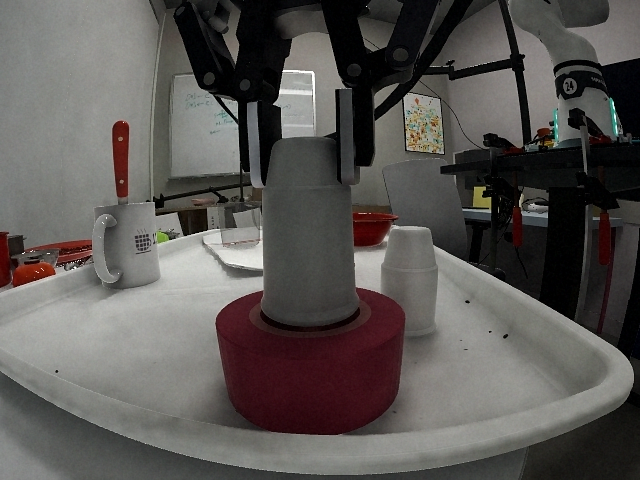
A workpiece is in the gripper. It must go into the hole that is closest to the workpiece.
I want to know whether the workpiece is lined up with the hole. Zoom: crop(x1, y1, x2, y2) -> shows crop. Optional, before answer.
crop(160, 100, 440, 380)
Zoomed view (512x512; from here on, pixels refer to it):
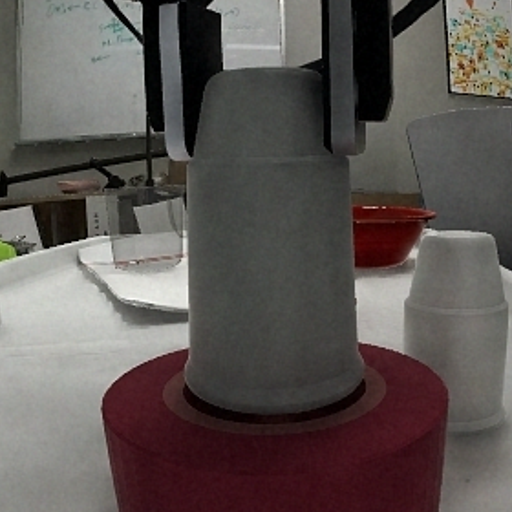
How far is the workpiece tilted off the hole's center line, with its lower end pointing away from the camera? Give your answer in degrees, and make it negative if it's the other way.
4
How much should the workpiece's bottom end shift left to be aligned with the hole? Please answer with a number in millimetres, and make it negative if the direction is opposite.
0
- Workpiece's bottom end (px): (274, 372)
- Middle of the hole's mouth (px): (274, 384)
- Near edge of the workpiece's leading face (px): (276, 415)
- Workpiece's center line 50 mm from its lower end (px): (268, 170)
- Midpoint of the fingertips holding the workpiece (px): (268, 154)
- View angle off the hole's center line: 68°
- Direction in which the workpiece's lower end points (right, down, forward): [0.02, 0.98, 0.21]
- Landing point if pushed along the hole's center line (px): (274, 384)
